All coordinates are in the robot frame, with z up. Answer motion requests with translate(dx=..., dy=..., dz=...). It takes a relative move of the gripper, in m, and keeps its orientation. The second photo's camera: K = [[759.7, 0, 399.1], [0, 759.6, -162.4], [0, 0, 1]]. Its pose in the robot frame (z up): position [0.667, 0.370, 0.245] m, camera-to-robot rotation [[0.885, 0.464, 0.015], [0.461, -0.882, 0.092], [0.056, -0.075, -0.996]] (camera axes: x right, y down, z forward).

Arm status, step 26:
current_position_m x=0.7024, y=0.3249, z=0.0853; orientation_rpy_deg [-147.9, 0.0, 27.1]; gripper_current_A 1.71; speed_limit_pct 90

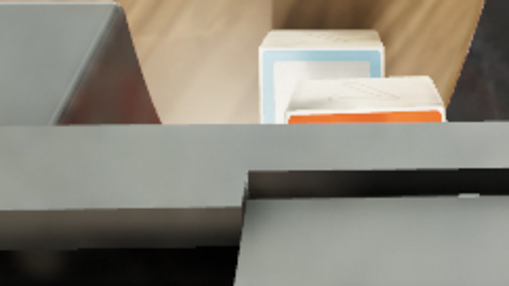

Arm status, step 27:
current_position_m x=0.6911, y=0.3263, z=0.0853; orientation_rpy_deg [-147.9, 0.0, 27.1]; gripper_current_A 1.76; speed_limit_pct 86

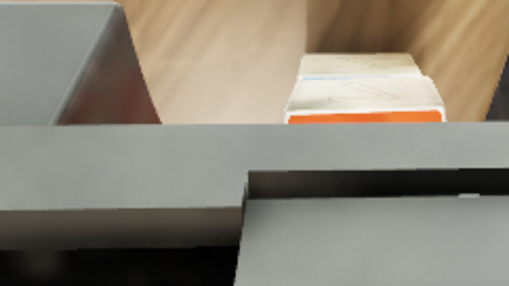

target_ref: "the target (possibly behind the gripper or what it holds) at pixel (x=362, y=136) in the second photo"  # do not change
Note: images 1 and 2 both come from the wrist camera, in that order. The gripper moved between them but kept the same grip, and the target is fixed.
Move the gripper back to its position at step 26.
translate(dx=0.0113, dy=-0.0014, dz=0.0000)
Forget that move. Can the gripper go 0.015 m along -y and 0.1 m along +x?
translate(dx=0.1000, dy=-0.0150, dz=0.0000)
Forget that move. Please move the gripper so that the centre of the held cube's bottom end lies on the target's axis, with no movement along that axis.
translate(dx=0.0005, dy=-0.0020, dz=0.0000)
